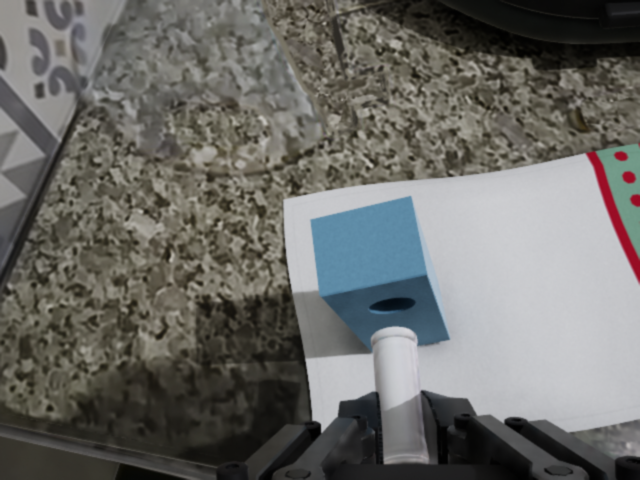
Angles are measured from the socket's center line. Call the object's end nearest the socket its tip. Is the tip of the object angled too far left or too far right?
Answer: Too far right

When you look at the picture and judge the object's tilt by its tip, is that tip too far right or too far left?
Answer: The tip is too far right.

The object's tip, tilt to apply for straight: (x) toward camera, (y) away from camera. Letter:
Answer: x

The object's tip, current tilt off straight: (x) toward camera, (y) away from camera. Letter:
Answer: y

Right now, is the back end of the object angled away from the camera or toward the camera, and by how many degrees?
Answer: Toward the camera, 13 degrees

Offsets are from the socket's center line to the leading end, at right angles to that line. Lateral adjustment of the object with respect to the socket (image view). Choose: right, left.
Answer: Right

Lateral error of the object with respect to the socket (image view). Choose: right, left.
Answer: Left
